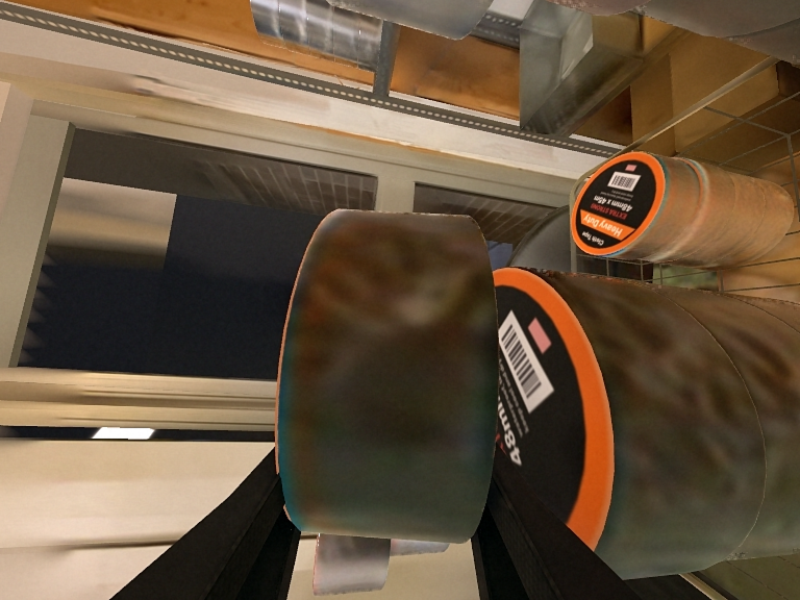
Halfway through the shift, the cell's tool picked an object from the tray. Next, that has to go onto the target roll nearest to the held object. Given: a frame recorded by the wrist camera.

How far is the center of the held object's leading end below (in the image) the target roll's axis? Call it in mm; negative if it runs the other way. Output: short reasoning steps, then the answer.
Leading end at [452, 361], target roll at [489, 396]
Gap along the axis ≈ 21.5 mm
Pushed straight on, it lands at [495, 363]
Its miss has a component of 32.5 px up in the image
Scale that way ≈ 2.19 px/mm
Offset = 32.5 / 2.19 = 14.8 mm
Answer: -14.8
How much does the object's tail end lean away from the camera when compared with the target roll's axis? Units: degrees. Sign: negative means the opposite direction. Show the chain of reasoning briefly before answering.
If it were straight, the object would be seen about 68° from end-on
It's seen about 80° from end-on
Its tail end leans 80 - 68 = 12° away from the camera, so its leading end points towards the camera
Answer: 12
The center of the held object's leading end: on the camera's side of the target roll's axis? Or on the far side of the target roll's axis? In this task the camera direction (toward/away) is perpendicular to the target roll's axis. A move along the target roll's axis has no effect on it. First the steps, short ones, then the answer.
Leading end at [452, 361], target roll at [489, 396]
Gap along the axis ≈ 21.5 mm
Pushed straight on, it lands at [495, 363]
Its miss has a component of 7.0 px towards the camera
Scale that way ≈ 1.1 px/mm
Offset = 7.0 / 1.1 = 6.4 mm
Answer: camera's side
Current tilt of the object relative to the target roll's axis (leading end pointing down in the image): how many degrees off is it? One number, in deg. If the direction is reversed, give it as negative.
1
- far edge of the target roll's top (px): [444, 388]
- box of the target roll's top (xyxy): [444, 266, 614, 582]
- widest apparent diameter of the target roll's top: 320 px
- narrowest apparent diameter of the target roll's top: 164 px
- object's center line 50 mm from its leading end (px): [343, 354]
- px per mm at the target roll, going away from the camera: 1.1
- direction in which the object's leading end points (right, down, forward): [1.00, 0.06, -0.02]
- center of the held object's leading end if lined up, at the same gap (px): [447, 394]
